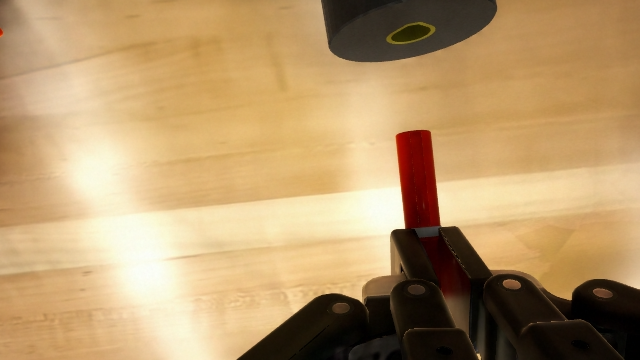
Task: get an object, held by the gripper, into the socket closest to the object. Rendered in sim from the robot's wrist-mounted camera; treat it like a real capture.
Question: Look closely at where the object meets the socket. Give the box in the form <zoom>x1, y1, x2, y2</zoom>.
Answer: <zoom>240, 0, 540, 300</zoom>
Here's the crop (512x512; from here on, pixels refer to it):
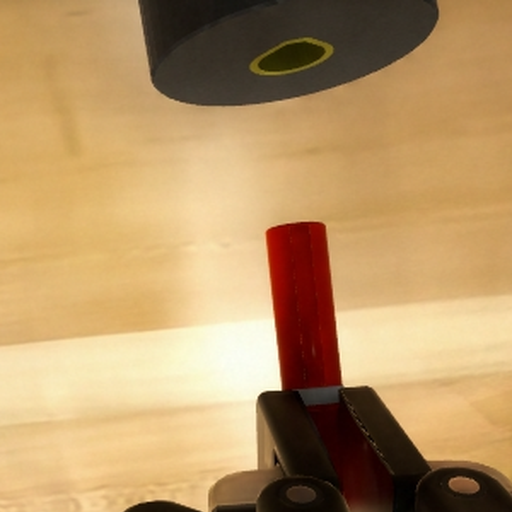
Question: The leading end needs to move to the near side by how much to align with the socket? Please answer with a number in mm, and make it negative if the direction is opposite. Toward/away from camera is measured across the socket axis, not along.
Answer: +0.2
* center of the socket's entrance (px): [291, 57]
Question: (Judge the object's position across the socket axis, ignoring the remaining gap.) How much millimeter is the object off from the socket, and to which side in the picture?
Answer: 4.9 mm to the left
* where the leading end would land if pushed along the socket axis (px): [266, 63]
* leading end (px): [295, 226]
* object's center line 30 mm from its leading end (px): [312, 385]
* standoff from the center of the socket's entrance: 32.2 mm
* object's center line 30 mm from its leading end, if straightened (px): [323, 384]
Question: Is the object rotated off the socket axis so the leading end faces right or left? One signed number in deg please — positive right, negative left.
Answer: +4
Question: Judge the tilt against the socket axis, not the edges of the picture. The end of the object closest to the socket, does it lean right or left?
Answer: It leans right.
